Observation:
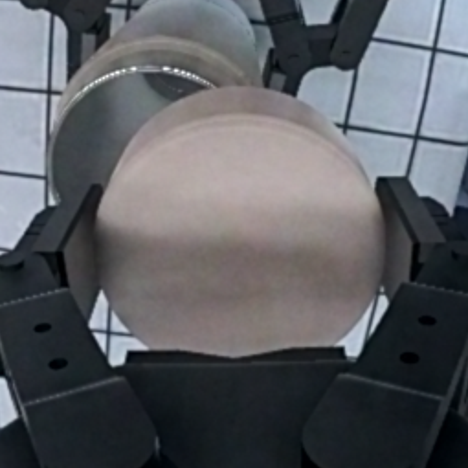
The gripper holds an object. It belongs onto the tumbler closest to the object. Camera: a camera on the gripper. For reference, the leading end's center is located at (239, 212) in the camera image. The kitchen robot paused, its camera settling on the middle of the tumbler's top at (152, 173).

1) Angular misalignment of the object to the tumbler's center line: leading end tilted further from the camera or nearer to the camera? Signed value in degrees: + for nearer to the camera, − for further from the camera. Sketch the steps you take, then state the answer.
Leading end at (239, 212)
20 mm back along its center line: (239, 249)
If it were straight, that would be at (240, 250)
The difference has a component of 0.6 px nearer to the camera
At about 4.07 px/mm, that's 0.6 / 4.07 = 0.1 mm
Its rear end leans asin(0.1 / 20) = 0° that way
Final answer: 0
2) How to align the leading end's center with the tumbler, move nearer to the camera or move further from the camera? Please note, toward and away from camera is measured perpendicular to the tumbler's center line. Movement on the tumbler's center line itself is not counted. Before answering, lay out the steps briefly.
Leading end at (239, 212), tumbler at (152, 173)
Gap along the axis ≈ 9.5 mm
Pushed straight on, it lands at (239, 197)
Its miss has a component of 12.7 px further from the camera
Scale that way ≈ 3.61 px/mm
Offset = 12.7 / 3.61 = 3.5 mm
Final answer: nearer
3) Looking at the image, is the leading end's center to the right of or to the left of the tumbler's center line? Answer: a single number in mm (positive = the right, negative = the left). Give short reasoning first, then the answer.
Leading end at (239, 212), tumbler at (152, 173)
Gap along the axis ≈ 9.5 mm
Pushed straight on, it lands at (239, 197)
Its miss has a component of 89.1 px to the right
Scale that way ≈ 3.9 px/mm
Offset = 89.1 / 3.9 = 22.8 mm
Final answer: +22.8
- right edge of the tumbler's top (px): (262, 187)
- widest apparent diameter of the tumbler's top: 219 px
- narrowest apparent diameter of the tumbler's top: 203 px
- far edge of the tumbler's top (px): (143, 269)
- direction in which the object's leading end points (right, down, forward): [0.00, -0.40, 0.92]
